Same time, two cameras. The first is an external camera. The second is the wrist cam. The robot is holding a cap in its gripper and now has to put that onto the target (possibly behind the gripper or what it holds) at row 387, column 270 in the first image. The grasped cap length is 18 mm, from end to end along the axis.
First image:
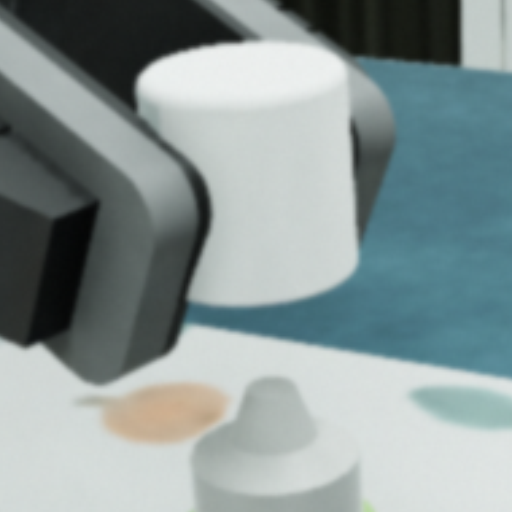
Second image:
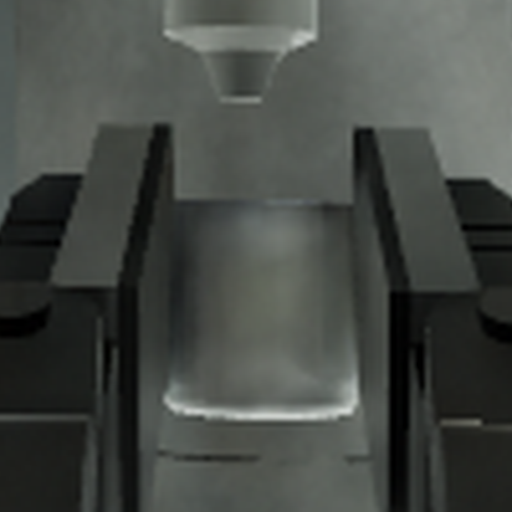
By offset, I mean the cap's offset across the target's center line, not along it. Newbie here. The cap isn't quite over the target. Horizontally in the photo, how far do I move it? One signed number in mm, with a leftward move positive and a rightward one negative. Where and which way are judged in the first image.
-0.6 mm
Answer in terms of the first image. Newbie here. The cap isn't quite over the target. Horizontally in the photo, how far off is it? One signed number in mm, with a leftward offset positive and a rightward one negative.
+0.6 mm
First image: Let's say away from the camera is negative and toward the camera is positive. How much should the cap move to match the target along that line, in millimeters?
+3.6 mm
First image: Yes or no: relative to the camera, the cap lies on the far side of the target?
Yes
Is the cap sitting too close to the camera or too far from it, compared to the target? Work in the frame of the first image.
Too far
